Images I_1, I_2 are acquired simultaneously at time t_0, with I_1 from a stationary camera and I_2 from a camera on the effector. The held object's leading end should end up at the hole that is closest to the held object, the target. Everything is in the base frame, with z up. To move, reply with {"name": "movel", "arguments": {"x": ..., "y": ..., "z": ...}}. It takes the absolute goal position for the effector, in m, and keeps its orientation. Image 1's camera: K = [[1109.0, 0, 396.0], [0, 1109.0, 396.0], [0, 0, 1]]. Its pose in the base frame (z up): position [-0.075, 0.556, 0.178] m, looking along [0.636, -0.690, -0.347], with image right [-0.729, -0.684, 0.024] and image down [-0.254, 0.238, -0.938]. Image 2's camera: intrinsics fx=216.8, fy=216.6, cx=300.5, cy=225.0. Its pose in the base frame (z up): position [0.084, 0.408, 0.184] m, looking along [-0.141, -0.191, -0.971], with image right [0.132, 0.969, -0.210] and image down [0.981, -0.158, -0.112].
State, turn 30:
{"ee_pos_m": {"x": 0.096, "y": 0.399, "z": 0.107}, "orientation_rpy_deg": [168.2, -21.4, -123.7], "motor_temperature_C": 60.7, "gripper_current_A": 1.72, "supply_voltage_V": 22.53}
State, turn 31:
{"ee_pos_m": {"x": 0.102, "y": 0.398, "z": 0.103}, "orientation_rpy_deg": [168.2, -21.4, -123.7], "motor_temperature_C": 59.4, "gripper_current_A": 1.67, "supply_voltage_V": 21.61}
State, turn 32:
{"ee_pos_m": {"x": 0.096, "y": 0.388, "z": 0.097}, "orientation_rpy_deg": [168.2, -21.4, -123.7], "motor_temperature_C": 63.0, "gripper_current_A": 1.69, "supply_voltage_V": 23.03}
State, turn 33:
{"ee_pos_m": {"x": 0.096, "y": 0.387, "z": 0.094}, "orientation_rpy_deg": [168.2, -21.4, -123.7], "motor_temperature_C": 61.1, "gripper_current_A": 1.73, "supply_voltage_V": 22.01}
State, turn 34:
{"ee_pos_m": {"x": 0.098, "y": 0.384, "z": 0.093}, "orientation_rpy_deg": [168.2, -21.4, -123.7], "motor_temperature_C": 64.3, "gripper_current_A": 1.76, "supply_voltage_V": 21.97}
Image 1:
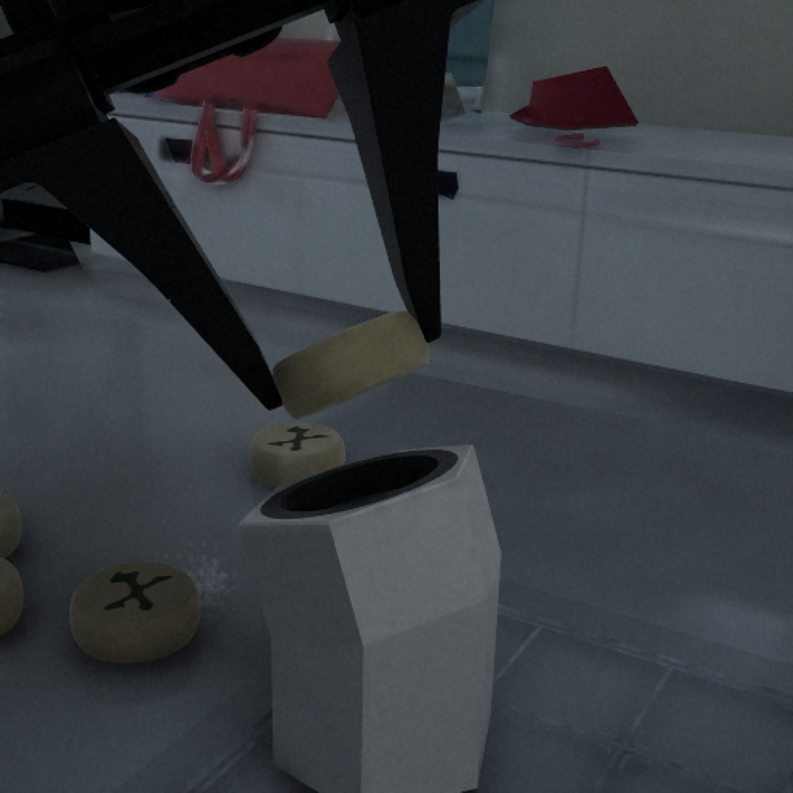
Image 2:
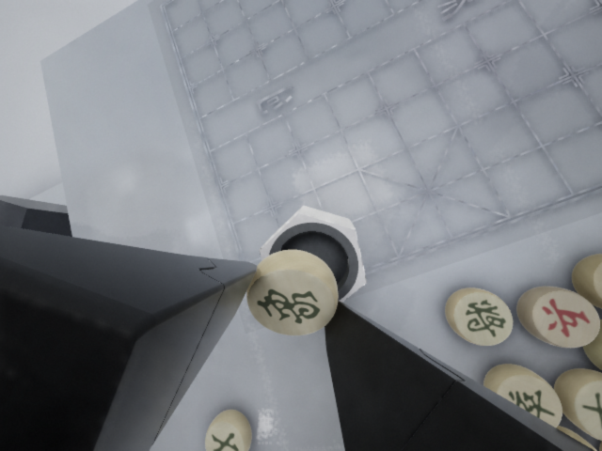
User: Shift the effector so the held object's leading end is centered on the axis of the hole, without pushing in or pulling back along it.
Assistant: {"name": "movel", "arguments": {"x": 0.100, "y": 0.391, "z": 0.092}}

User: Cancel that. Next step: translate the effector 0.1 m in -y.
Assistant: {"name": "movel", "arguments": {"x": 0.098, "y": 0.284, "z": 0.093}}
